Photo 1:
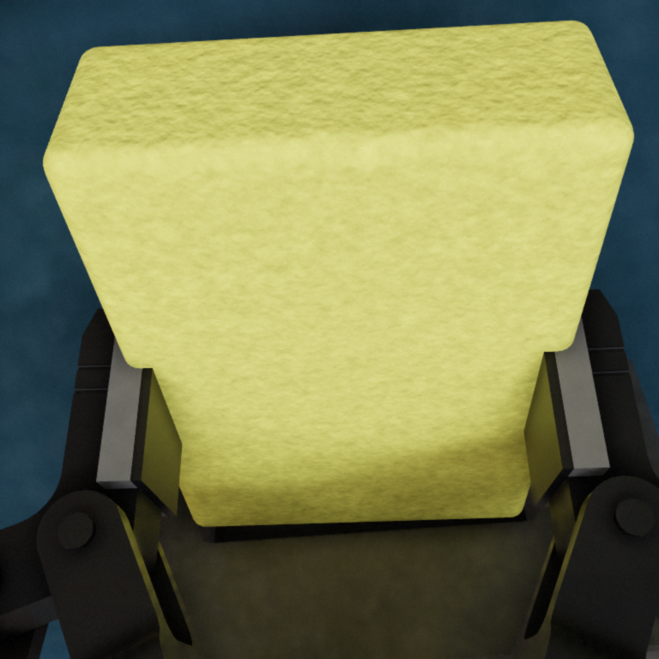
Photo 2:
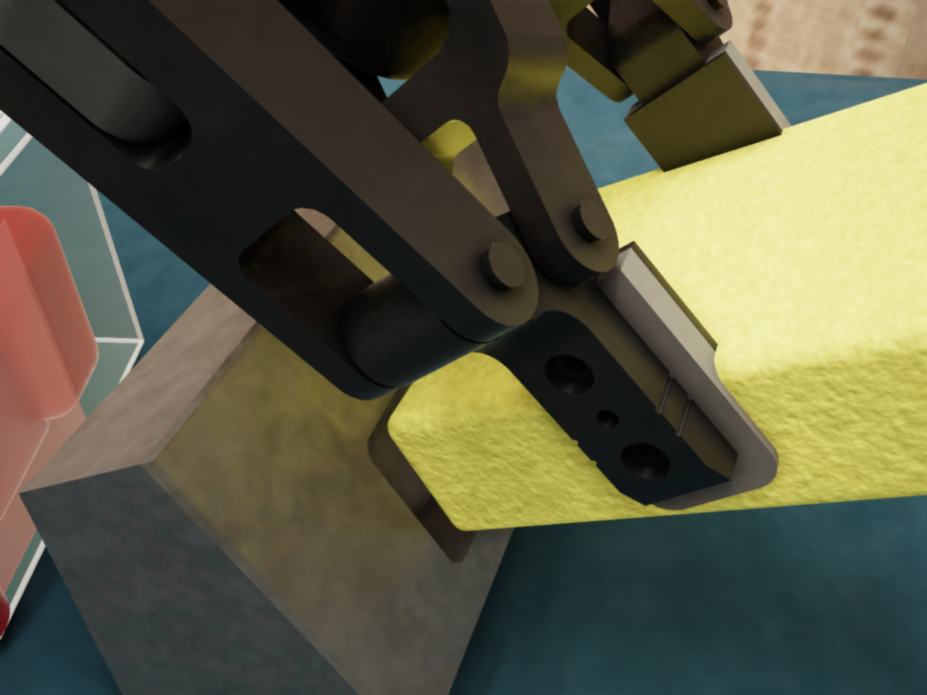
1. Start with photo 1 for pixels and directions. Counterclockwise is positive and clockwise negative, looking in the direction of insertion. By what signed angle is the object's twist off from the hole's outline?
-2°
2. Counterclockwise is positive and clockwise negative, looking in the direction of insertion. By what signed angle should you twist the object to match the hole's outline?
+2°
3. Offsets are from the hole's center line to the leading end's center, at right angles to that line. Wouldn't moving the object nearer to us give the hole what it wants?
No
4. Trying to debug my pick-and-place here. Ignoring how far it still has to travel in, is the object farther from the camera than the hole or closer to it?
Closer
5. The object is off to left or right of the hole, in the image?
Left
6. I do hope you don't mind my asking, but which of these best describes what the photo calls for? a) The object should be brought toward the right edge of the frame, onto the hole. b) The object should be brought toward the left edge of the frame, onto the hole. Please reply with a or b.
a
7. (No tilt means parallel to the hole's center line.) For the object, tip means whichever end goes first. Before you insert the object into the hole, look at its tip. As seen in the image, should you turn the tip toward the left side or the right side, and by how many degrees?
The right side, 2 degrees
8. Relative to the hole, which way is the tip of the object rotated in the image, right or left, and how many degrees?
Left, 2 degrees
